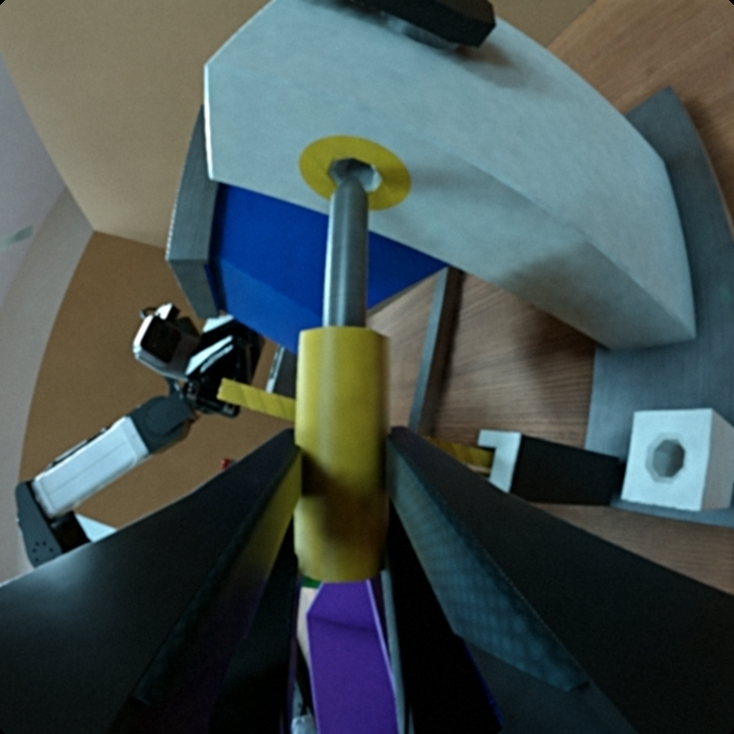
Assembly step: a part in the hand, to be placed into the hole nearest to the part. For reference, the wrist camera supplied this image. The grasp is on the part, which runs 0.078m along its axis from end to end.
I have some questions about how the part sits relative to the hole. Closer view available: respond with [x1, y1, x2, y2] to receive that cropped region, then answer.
[260, 120, 430, 290]
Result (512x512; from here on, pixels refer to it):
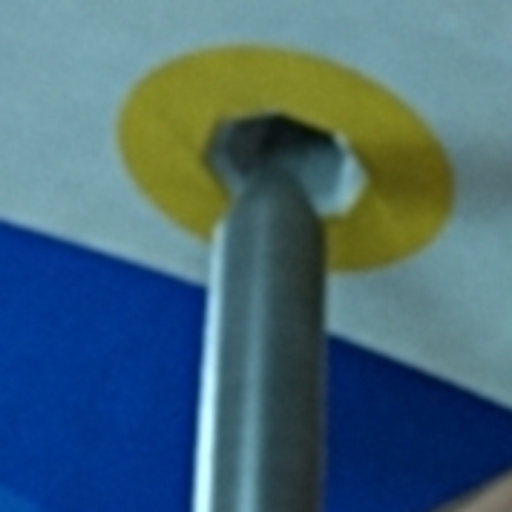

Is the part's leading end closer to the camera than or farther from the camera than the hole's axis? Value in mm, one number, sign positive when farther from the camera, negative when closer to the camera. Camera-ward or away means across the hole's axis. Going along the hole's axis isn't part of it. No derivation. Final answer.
-0.3

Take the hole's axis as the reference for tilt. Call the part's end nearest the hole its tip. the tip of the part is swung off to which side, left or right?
left

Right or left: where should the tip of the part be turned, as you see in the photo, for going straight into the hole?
right

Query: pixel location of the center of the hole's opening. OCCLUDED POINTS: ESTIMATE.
[282, 171]

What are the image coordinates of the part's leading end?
[275, 184]

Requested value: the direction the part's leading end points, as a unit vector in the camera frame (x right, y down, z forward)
[0.02, -0.98, 0.17]

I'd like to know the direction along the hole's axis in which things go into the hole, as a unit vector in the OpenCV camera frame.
[0.22, -0.96, 0.18]

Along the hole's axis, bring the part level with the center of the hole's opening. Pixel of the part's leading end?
[281, 167]
